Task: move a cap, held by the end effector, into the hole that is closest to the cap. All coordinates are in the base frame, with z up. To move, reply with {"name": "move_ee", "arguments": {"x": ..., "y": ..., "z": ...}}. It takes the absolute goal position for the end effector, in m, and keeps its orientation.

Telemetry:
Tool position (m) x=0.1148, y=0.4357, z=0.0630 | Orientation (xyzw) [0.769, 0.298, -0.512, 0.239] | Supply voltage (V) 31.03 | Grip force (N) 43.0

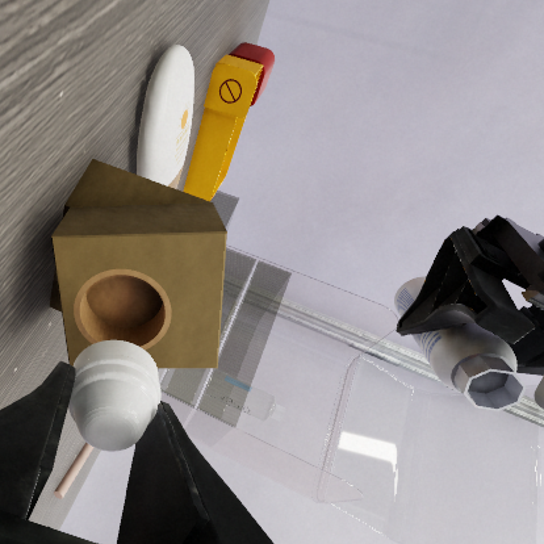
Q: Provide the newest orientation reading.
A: [0.769, 0.298, -0.512, 0.239]
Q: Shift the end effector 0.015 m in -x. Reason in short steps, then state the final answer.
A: Now at x=0.1148, y=0.4357, z=0.0630
Move by x=-0.0150, y=0.0000, z=0.0000
x: 0.1148 - 0.0150 = 0.0998
y: 0.4357 + 0.0000 = 0.4357
z: 0.0630 + 0.0000 = 0.0630
Answer: {"name": "move_ee", "arguments": {"x": 0.0998, "y": 0.4357, "z": 0.0630}}
